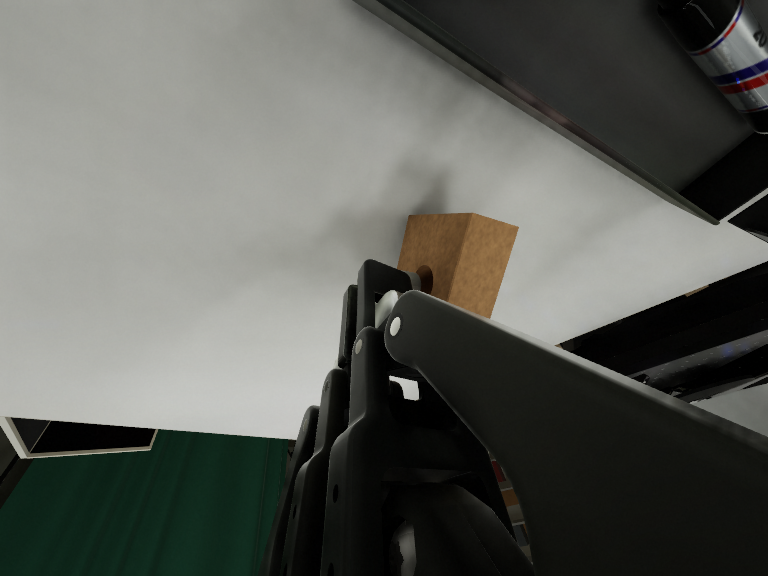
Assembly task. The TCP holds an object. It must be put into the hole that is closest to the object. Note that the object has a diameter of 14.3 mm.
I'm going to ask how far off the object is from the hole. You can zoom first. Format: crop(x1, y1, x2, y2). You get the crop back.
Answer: crop(350, 250, 450, 350)
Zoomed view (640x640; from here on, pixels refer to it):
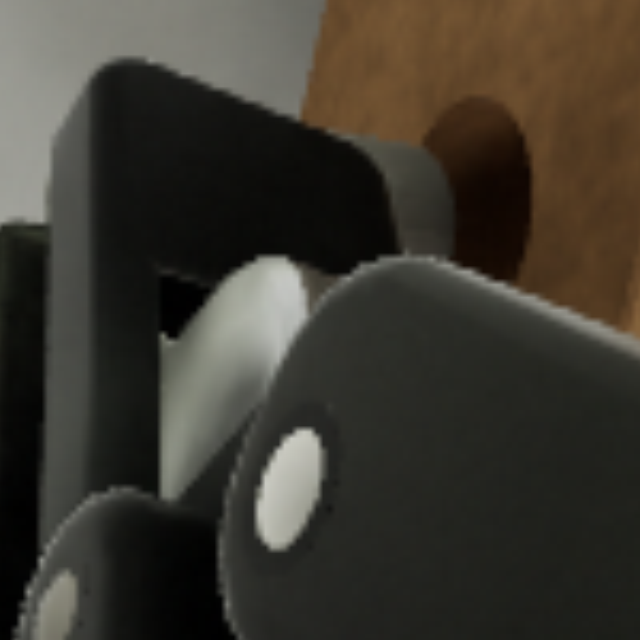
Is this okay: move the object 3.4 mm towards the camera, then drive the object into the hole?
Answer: No. Tilt the object's back end 13 degrees away from the camera, pivoting on its leading end. Then make that move, and push it straight in.
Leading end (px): (394, 232)
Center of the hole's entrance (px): (460, 218)
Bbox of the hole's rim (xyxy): [397, 95, 532, 342]
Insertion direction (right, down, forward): [0.92, 0.12, 0.38]
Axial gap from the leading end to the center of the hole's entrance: 3.7 mm
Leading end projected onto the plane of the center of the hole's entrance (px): (434, 237)
